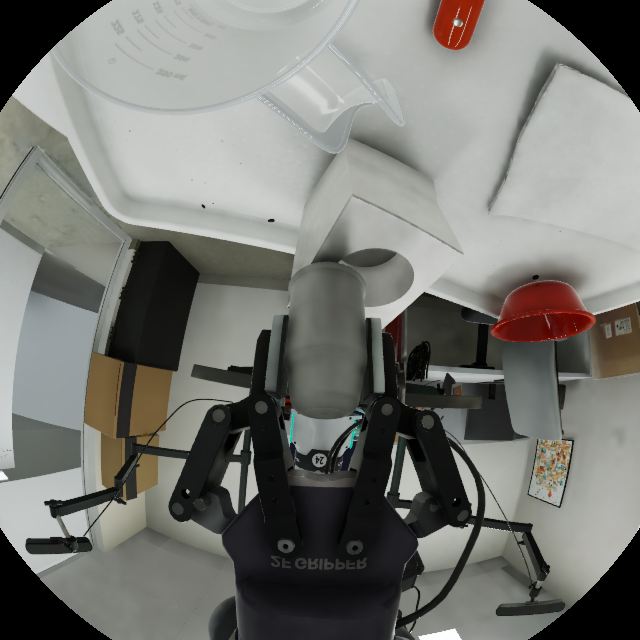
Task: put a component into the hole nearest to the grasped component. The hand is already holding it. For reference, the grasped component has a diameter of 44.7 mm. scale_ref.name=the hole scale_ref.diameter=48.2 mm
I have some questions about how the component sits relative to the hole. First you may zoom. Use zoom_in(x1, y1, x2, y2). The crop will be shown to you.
zoom_in(190, 190, 460, 460)
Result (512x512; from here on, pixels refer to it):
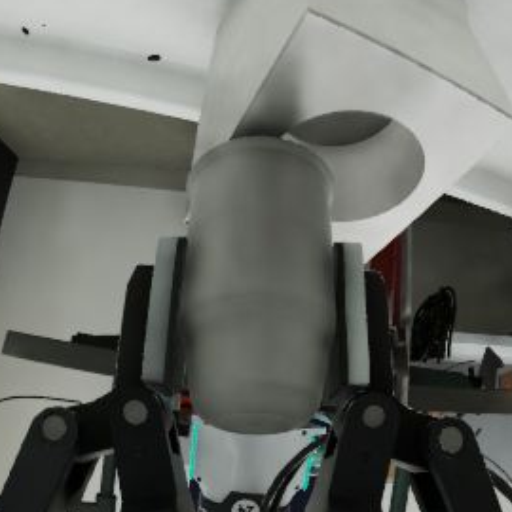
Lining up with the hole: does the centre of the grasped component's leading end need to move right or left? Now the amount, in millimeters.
right, 26.1 mm
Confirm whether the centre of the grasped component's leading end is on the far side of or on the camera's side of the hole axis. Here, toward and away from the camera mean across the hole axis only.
far side
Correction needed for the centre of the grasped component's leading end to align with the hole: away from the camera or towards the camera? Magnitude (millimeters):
towards, 2.8 mm
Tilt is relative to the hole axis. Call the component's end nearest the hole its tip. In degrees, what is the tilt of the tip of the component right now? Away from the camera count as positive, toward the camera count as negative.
+2°
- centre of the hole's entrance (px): (346, 172)
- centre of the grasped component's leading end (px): (260, 188)
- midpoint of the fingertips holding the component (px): (259, 249)
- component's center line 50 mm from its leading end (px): (257, 337)
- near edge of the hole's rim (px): (348, 110)
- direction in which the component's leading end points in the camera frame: [0.03, -0.80, 0.60]
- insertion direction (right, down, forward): [0.04, -0.82, 0.58]
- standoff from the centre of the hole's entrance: 2.2 mm
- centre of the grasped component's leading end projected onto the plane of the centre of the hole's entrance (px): (260, 182)
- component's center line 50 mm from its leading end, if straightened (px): (256, 340)
